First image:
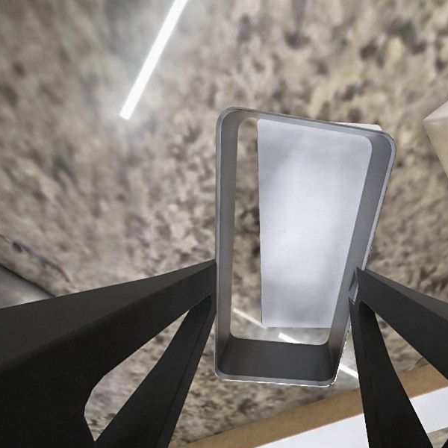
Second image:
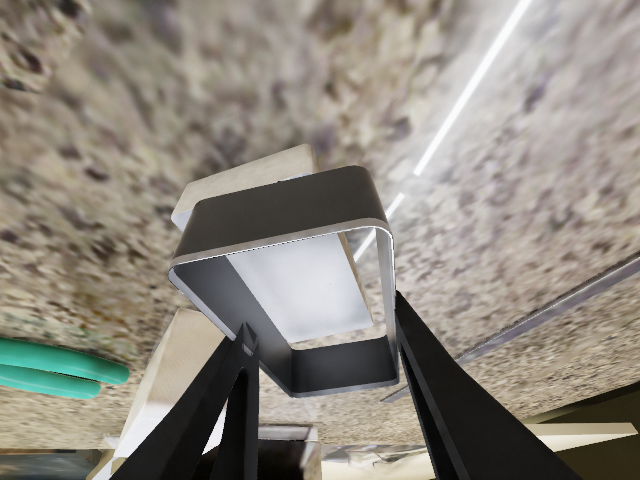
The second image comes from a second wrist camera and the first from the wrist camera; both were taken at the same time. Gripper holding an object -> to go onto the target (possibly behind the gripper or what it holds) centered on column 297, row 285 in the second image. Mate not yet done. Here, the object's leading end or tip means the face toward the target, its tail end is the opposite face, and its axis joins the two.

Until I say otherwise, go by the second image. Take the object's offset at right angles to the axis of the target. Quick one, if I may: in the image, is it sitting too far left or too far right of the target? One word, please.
right
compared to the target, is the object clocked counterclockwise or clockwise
clockwise
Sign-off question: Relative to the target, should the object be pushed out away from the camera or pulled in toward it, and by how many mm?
Out away from the camera, 5.8 mm
